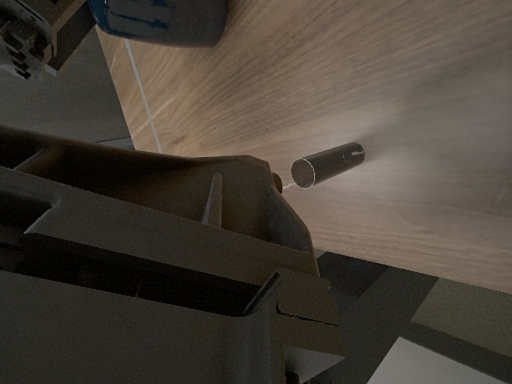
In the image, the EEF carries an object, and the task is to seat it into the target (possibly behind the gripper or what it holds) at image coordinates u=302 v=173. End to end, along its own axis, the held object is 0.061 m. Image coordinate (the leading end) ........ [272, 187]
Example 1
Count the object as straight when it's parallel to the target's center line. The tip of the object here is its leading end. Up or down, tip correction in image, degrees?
Up 14°
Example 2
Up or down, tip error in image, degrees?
Down 14°
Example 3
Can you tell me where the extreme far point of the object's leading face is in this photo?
[263, 190]
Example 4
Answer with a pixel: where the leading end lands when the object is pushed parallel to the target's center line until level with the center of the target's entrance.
[304, 174]
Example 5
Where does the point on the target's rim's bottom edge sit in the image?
[307, 187]
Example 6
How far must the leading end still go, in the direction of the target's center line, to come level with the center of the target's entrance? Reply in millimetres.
25.8 mm
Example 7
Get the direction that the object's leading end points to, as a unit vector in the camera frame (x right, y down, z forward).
[0.80, -0.05, 0.59]
